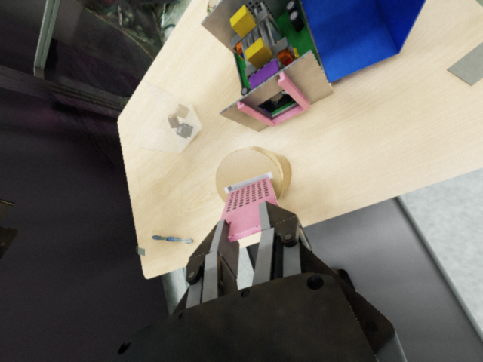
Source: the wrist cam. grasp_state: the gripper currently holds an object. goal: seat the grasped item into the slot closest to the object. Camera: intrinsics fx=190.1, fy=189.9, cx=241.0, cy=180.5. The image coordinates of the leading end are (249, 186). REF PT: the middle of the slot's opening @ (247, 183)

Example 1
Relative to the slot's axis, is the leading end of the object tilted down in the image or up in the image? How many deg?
1° up
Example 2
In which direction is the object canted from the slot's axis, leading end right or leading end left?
left
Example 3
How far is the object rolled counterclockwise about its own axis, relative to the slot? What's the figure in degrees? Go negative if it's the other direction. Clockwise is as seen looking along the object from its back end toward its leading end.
2
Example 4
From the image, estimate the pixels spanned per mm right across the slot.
0.7
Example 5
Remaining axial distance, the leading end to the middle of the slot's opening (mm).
Unclear at this size: about 0 to 24 mm. A closer look would settle it.
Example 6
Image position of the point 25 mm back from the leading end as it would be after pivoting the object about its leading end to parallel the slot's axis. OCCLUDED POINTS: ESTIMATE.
(245, 192)
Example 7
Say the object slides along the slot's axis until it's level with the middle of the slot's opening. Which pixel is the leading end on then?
(250, 184)
